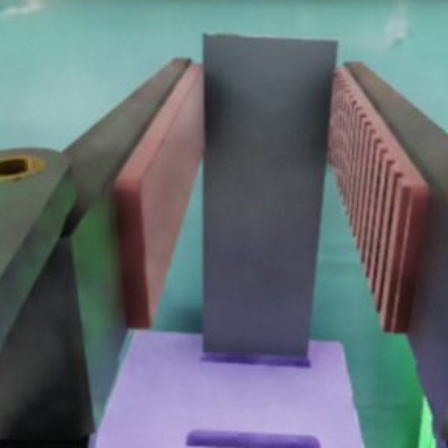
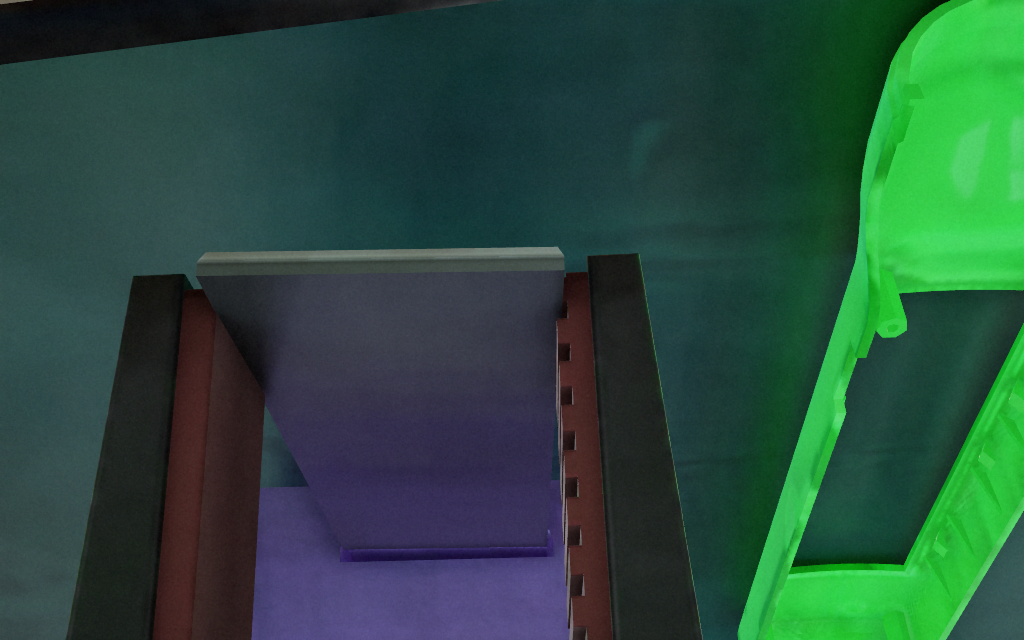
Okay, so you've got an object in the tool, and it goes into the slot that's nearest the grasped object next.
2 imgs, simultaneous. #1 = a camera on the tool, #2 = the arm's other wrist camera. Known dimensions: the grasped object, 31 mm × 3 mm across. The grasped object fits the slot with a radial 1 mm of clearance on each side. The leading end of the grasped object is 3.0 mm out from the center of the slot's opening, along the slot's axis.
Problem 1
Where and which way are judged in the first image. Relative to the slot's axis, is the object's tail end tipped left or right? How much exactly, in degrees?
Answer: Left, 1°

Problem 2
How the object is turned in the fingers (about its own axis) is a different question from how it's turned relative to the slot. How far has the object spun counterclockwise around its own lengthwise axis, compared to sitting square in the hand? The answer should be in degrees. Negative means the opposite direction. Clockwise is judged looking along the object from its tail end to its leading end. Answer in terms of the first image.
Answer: -1

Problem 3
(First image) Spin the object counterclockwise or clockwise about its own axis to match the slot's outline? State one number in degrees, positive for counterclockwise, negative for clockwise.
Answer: 1

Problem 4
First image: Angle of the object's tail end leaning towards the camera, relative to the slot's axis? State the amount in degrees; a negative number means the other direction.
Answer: 4

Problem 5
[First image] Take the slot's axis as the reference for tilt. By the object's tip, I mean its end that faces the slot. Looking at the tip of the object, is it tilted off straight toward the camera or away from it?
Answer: Away

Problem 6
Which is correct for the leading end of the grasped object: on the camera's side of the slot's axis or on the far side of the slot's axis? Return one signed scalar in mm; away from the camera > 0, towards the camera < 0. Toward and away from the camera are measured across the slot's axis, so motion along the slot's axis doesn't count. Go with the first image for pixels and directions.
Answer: -0.2
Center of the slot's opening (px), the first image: (255, 358)
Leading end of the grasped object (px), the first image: (255, 350)
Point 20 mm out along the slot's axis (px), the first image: (259, 301)
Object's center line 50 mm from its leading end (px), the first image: (262, 201)
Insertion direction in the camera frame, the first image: [-0.07, 0.95, 0.31]
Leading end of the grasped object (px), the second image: (445, 538)
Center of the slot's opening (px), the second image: (447, 543)
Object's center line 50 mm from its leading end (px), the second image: (419, 428)
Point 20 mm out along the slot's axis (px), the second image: (442, 498)
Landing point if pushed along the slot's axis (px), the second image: (445, 545)
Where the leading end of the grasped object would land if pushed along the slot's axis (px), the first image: (254, 359)
